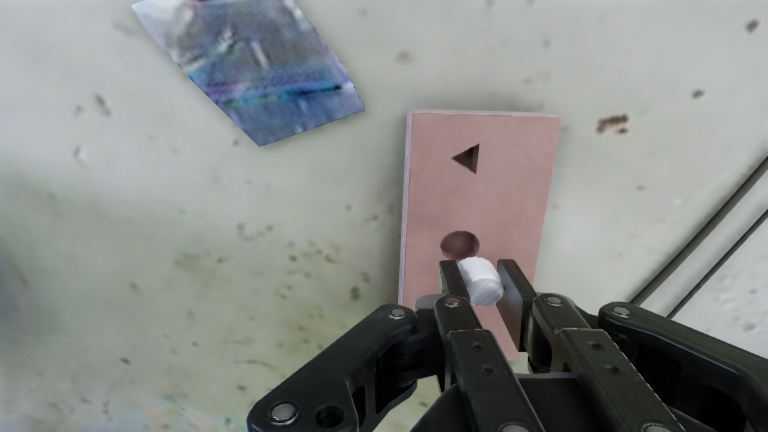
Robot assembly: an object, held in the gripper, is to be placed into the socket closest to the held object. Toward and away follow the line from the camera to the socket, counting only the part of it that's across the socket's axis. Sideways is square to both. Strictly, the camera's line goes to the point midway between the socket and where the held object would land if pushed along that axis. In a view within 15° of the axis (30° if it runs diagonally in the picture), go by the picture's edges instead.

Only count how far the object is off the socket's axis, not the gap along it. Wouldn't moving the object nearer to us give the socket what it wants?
No
